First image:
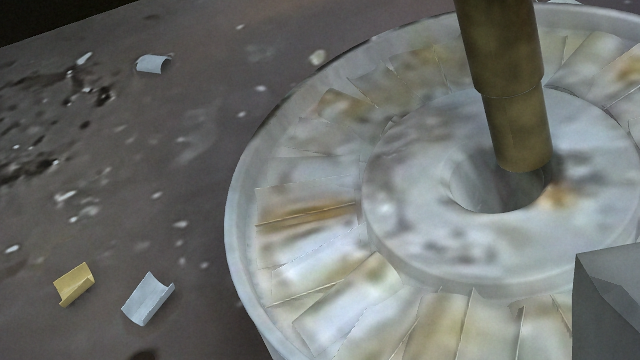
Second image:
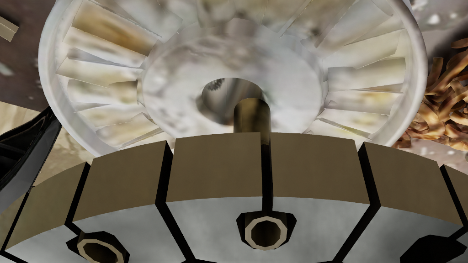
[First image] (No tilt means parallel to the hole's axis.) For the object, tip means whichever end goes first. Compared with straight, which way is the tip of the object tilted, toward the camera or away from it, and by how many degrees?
Toward the camera, 7°
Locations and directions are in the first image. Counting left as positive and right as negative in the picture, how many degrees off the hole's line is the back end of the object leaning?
6°
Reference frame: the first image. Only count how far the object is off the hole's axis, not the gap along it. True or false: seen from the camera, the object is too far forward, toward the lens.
False
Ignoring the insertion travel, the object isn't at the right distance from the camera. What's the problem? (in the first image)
It's too far from the camera.
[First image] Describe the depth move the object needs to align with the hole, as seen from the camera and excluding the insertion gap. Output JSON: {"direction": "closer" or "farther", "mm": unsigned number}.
{"direction": "closer", "mm": 3.3}
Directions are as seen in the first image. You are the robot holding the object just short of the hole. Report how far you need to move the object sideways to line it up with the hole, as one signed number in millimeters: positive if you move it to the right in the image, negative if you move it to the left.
-7.1 mm
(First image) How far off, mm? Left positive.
-7.1 mm
